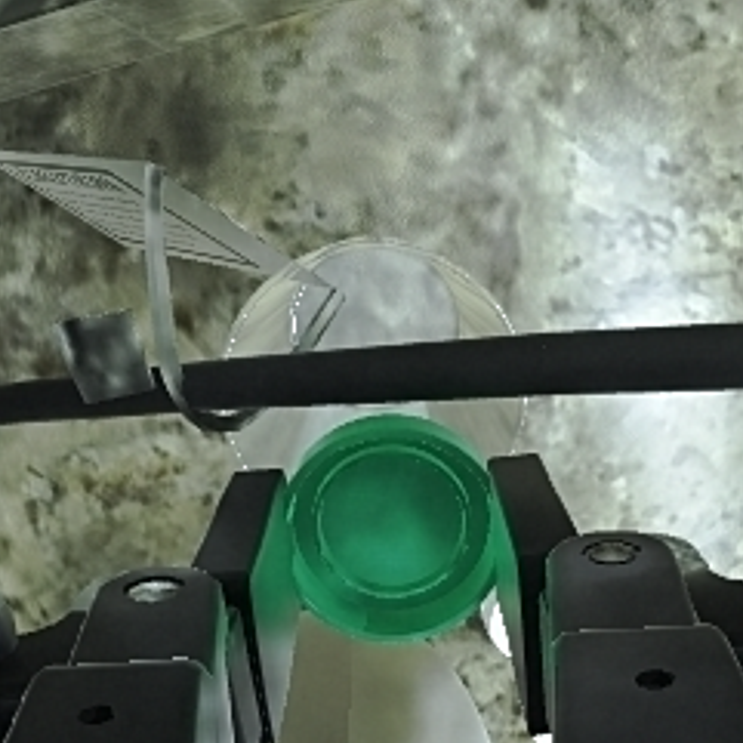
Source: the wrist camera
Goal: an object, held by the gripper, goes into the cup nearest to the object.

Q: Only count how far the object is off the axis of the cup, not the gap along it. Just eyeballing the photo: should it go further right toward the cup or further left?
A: It should go further left.

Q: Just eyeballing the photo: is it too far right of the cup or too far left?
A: It's too far right.

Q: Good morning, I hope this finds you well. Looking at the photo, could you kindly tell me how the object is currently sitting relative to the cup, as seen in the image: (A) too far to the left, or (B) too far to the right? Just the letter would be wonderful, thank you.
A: B

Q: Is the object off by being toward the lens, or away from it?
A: Away from the lens, 9.5 mm.
